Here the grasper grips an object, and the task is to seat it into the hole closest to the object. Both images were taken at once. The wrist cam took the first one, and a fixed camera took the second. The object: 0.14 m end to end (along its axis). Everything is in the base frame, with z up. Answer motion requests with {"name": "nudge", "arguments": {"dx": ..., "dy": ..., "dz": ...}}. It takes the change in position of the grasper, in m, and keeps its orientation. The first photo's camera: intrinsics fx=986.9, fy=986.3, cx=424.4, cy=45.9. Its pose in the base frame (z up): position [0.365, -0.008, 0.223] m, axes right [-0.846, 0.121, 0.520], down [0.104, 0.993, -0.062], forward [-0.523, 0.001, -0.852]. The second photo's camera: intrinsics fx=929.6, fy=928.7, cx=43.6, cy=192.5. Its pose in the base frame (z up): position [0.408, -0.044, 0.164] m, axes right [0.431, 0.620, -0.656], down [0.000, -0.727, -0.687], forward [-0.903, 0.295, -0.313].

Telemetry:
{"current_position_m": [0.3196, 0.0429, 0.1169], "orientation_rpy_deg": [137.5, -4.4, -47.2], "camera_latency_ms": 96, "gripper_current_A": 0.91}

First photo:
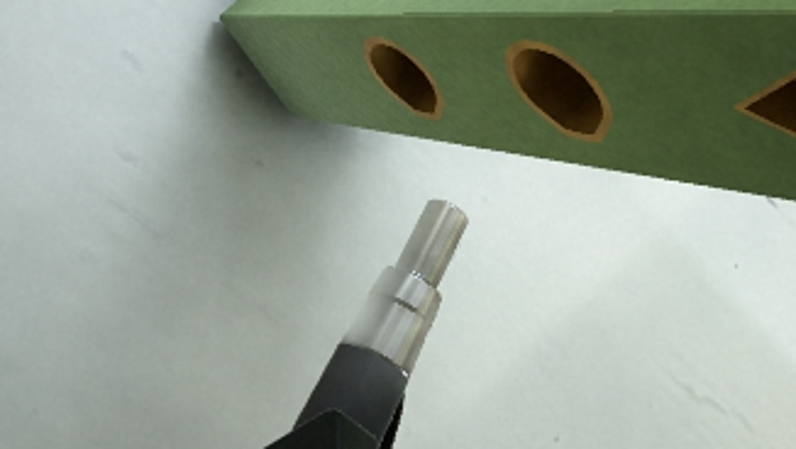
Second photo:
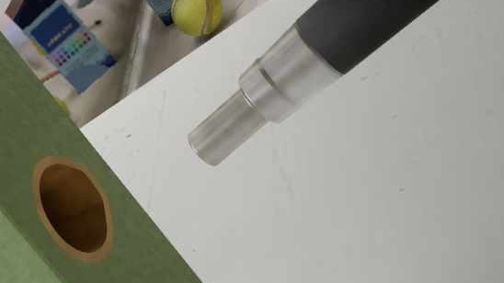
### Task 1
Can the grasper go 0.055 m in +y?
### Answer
{"name": "nudge", "arguments": {"dx": 0.0000, "dy": 0.0550, "dz": 0.0000}}
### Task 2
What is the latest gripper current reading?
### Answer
0.91 A
